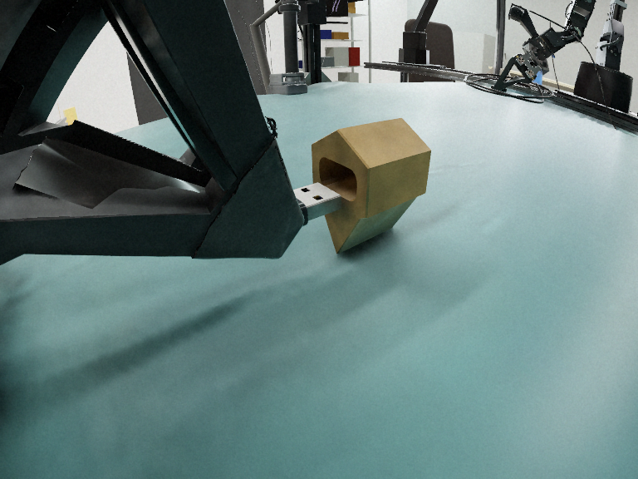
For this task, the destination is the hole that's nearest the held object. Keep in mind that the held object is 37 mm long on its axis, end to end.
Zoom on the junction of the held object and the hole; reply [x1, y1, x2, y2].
[290, 130, 400, 240]
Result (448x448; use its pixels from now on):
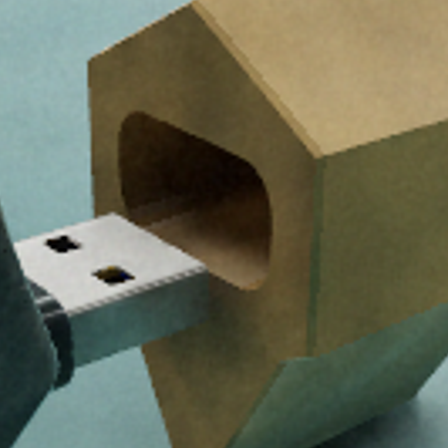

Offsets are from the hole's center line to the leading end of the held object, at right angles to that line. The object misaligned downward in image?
Yes

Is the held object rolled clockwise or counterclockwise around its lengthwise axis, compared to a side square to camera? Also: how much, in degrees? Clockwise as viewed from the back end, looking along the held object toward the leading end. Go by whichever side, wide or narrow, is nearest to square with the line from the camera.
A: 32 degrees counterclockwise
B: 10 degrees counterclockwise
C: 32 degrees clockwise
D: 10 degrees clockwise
C

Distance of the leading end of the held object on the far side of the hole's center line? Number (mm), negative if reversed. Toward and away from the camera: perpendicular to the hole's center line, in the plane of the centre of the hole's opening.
4.4

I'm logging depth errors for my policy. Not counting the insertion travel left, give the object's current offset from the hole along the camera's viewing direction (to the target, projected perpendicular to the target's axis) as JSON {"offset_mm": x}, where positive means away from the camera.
{"offset_mm": 4.4}
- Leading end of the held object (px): x=156, y=265
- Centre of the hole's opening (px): x=190, y=199
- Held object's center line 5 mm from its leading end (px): x=100, y=284
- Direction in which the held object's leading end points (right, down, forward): [0.82, -0.33, 0.47]
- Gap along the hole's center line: 1.6 mm
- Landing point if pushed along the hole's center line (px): x=174, y=259
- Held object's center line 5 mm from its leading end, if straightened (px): x=100, y=285
